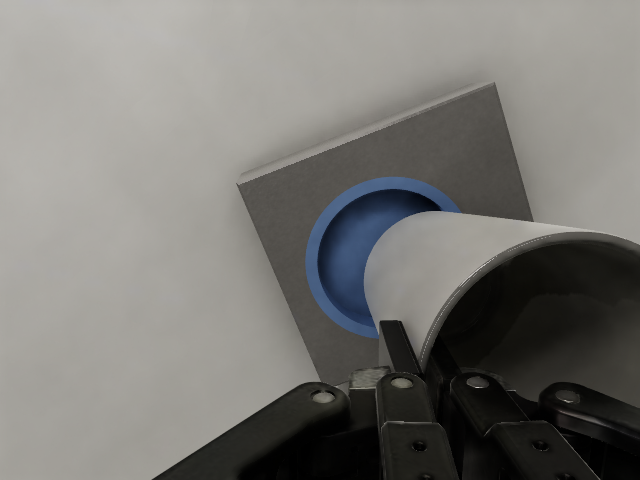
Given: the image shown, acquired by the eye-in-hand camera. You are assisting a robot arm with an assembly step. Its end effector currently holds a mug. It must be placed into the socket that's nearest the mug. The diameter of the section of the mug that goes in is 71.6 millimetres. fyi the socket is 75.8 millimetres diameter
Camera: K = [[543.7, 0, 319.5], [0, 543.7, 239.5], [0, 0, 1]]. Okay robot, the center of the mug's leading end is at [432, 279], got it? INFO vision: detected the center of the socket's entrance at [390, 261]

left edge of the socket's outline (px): [317, 262]
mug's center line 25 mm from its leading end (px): [447, 292]
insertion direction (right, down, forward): [-0.06, -0.26, 0.96]
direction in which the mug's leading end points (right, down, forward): [-0.08, -0.15, 0.98]
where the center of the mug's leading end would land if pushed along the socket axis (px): [425, 271]

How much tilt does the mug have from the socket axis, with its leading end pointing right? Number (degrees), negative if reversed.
-1

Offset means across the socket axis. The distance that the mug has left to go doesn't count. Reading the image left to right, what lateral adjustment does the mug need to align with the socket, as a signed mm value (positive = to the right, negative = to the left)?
-19.2 mm

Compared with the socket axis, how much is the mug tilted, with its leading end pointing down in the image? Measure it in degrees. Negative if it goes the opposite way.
6

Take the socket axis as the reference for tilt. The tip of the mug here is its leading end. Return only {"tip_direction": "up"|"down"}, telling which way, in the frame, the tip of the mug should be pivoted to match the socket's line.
{"tip_direction": "up"}

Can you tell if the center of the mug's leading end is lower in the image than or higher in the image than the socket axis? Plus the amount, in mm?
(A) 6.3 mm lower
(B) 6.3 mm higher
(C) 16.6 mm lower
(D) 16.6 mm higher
A

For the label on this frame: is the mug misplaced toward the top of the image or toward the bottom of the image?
Bottom
